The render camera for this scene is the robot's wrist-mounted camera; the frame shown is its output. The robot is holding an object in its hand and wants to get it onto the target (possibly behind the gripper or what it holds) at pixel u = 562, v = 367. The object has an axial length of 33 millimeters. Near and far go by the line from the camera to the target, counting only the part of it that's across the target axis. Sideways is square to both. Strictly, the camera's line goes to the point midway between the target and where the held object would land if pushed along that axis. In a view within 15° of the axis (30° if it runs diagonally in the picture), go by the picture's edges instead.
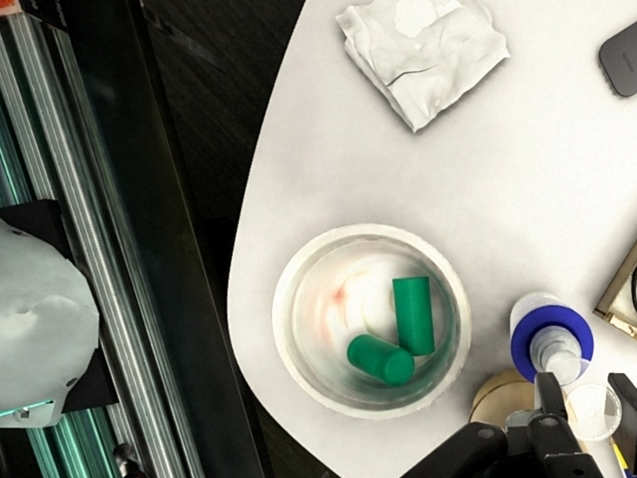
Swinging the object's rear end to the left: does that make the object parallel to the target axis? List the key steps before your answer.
Leading end at [574, 390]
30 mm back along its center line: [589, 410]
If it were straight, that would be at [586, 415]
The difference has a component of 4.9 px to the right
At about 2.88 px/mm, that's 4.9 / 2.88 = 1.7 mm
Its rear end leans asin(1.7 / 30) = 3° that way, so its leading end points to the left
Answer: Yes

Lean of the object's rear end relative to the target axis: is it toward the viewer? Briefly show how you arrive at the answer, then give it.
If it were straight, the object would be seen about 19° from end-on
It's seen about 17° from end-on
Its rear end leans 19 - 17 = 2° toward the viewer, so its leading end points away from the viewer
Answer: Yes

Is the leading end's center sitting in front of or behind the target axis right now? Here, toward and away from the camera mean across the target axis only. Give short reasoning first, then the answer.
Leading end at [574, 390], target at [562, 367]
Gap along the axis ≈ 31.6 mm
Pushed straight on, it lands at [564, 371]
Its miss has a component of 4.0 px away from the viewer
Scale that way ≈ 2.0 px/mm
Offset = 4.0 / 2.0 = 2.0 mm
Answer: Behind

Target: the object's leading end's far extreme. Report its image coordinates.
[588, 419]

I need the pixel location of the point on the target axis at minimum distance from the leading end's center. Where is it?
[571, 386]

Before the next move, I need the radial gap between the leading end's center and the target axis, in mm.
2.0 mm
